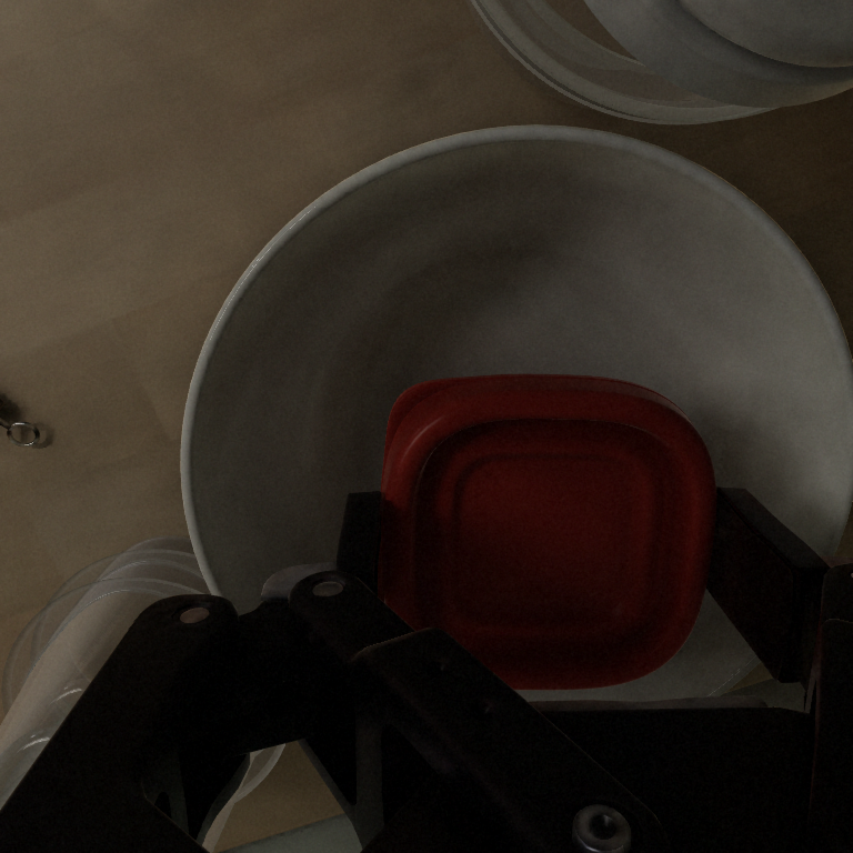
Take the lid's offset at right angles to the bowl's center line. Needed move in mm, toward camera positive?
7 mm
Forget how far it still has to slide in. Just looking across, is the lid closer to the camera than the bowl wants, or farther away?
farther away
